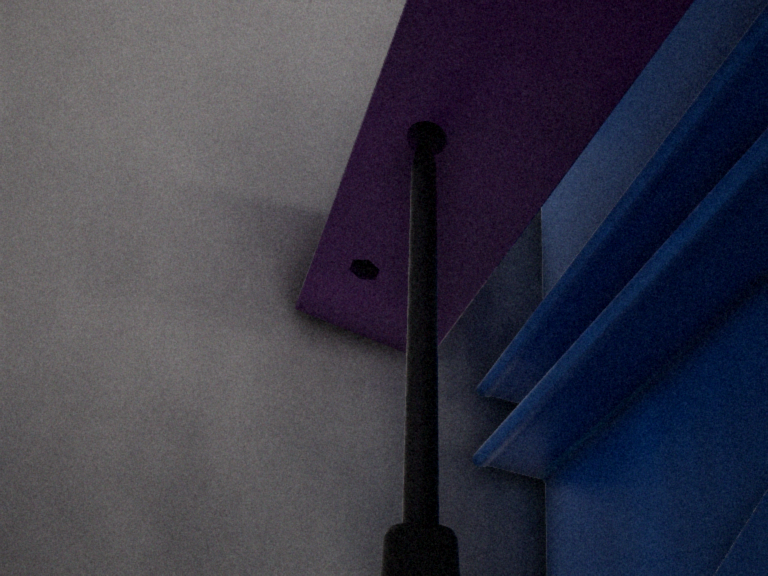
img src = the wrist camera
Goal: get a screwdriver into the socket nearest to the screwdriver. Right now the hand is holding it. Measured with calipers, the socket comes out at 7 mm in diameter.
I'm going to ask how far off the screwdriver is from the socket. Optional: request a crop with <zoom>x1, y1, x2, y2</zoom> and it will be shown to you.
<zoom>340, 70, 540, 270</zoom>
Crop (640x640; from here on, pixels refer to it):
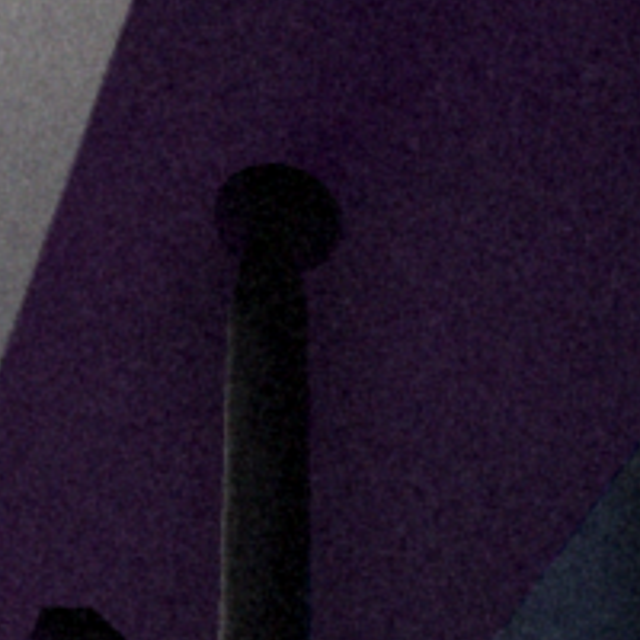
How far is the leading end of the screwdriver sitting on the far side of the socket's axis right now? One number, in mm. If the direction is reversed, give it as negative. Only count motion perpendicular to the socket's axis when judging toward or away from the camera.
0.3
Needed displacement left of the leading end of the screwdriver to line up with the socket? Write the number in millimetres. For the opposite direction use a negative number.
-0.3
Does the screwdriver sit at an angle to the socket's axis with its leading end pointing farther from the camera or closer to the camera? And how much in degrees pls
closer, 2°
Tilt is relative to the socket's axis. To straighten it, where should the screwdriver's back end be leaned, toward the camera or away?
It should be leaned toward the camera.
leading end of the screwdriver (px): (269, 230)
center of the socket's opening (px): (277, 220)
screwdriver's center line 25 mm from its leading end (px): (265, 597)
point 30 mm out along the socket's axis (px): (144, 621)
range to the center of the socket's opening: 11.3 cm
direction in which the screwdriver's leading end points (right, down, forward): [0.04, -0.80, 0.59]
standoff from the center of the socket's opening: 0.7 mm
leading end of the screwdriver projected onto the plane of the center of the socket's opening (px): (271, 222)
